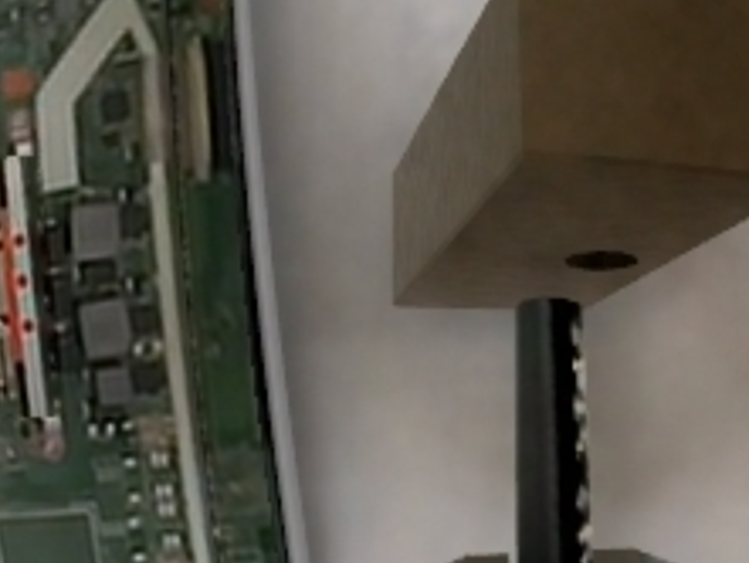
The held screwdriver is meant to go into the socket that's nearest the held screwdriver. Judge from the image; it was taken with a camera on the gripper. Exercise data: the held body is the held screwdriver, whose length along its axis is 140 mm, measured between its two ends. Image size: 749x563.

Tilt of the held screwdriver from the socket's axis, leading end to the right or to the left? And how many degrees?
0.5 degrees left
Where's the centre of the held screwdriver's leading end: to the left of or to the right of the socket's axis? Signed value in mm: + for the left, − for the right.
7
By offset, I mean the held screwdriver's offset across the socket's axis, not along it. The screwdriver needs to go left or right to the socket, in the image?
Right
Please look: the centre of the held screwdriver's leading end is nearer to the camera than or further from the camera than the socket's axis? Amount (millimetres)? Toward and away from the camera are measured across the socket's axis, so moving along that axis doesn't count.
1 mm further
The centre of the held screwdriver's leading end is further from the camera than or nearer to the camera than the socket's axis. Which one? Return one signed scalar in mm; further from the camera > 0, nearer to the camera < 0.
1
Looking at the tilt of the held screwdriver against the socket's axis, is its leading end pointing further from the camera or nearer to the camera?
further
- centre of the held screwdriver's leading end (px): (548, 307)
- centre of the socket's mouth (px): (602, 261)
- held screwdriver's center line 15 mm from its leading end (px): (552, 415)
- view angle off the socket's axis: 76.5 degrees
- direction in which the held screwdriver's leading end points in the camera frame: [-0.03, -0.99, 0.13]
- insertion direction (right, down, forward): [-0.02, -1.00, 0.04]
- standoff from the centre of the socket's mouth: 6 mm
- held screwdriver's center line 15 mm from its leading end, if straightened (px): (551, 416)
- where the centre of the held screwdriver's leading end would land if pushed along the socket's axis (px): (547, 265)
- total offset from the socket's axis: 8 mm
